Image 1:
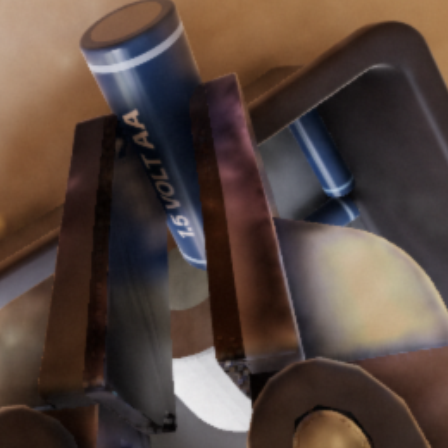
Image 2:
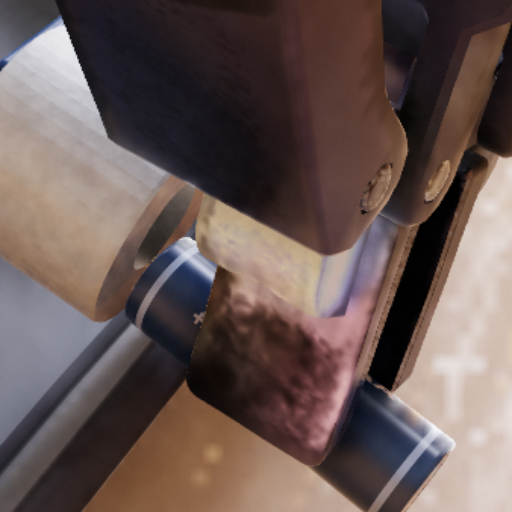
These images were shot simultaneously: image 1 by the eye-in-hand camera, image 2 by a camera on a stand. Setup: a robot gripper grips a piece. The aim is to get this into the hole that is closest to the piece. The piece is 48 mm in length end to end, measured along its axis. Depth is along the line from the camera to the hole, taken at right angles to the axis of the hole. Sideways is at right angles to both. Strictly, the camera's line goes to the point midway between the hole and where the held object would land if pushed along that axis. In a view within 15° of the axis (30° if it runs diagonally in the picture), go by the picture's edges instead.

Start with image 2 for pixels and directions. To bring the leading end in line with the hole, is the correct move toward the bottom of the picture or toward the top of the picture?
Up

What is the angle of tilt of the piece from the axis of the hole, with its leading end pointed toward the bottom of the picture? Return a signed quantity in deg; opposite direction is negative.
-4

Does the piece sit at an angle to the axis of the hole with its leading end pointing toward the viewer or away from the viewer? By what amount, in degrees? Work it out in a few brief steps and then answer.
If it were straight, the piece would be seen about 79° from end-on
It's seen about 71° from end-on
Its back end leans 79 - 71 = 8° toward the viewer, so its leading end points away from the viewer
Answer: Away, 8°

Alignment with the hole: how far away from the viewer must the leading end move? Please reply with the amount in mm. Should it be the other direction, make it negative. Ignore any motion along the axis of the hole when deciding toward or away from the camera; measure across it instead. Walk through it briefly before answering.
Image 2: leading end at [151, 273], hole at [164, 226]
Image 1: leading end at [217, 242], hole at [187, 272]
Let g be the gap along the axis, d the offset away from image 2's camera, and s the offset downward in image 2
s ≈ 6.6 mm
In image 2 it looks 2.2 mm out along the axis: 0.98 g + 0.21 d = 2.2
In image 1 it looks 0.7 mm out along the axis: 0.71 g + 0.65 d + 0.27 s = 0.7
Solving: g = 3.4 mm, d = -5.4 mm
Answer: 5.4
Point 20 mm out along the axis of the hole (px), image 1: [136, 206]
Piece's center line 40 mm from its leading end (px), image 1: [143, 68]
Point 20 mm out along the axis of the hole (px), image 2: [277, 302]
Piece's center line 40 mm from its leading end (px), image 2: [375, 450]
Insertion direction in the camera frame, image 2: [-0.82, -0.55, 0.14]
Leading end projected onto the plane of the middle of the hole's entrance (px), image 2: [132, 260]
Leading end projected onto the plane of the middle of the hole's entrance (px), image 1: [224, 253]

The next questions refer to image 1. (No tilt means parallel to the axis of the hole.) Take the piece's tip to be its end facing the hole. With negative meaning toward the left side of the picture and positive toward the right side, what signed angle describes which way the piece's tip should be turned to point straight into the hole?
+7°

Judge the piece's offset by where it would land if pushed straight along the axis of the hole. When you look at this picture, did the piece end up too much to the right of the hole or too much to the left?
right
